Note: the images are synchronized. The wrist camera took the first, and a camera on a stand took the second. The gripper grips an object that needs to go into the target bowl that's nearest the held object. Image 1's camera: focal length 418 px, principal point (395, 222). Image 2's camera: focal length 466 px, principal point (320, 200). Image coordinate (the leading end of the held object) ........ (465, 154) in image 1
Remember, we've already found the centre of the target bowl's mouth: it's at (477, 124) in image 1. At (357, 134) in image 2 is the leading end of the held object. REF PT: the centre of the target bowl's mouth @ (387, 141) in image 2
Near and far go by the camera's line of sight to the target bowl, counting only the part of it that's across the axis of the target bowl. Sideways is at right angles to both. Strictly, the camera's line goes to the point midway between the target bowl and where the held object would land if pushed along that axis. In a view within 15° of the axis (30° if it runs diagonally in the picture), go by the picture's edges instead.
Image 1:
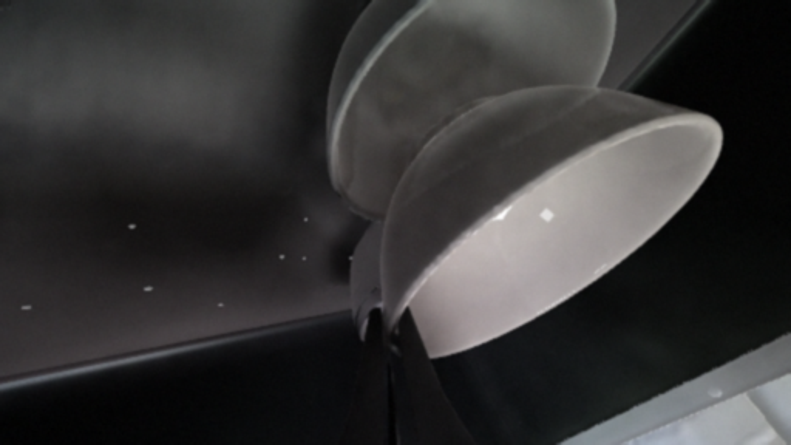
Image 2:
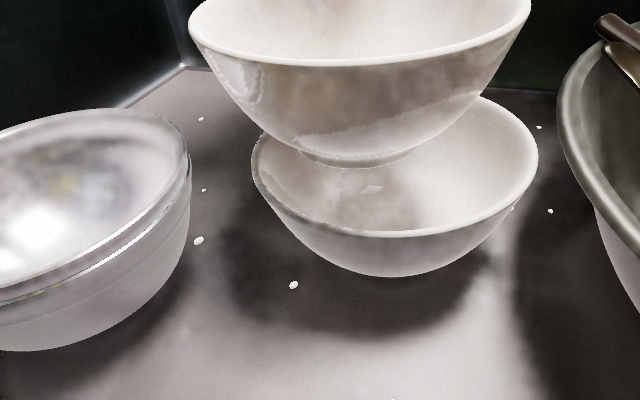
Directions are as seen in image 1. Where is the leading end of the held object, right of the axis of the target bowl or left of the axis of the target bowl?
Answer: left
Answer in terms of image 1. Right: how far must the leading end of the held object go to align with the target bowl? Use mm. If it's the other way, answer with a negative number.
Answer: 10
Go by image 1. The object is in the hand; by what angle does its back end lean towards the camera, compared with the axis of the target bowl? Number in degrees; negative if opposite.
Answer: 1
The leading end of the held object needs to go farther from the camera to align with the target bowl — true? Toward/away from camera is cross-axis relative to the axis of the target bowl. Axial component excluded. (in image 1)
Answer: no
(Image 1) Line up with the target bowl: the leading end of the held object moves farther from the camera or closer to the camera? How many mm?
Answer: closer, 7 mm
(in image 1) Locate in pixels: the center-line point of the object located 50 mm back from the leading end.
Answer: (544, 257)
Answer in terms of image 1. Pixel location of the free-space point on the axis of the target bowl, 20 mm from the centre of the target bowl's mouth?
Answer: (507, 161)
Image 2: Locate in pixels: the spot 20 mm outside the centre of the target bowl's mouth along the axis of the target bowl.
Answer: (387, 96)
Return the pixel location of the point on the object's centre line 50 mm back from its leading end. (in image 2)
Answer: (354, 9)
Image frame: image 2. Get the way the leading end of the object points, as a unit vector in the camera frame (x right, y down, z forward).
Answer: [0.07, 0.79, 0.61]
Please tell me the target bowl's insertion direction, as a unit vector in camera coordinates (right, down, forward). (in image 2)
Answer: [0.10, 0.79, 0.61]
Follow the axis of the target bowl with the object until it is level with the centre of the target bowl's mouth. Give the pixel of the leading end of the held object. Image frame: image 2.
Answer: (358, 140)
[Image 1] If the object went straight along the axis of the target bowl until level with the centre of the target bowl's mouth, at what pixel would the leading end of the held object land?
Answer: (461, 150)
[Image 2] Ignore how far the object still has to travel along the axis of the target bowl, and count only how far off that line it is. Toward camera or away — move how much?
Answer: 2 mm toward the camera.
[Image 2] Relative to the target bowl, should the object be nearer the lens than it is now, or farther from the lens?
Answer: Nearer
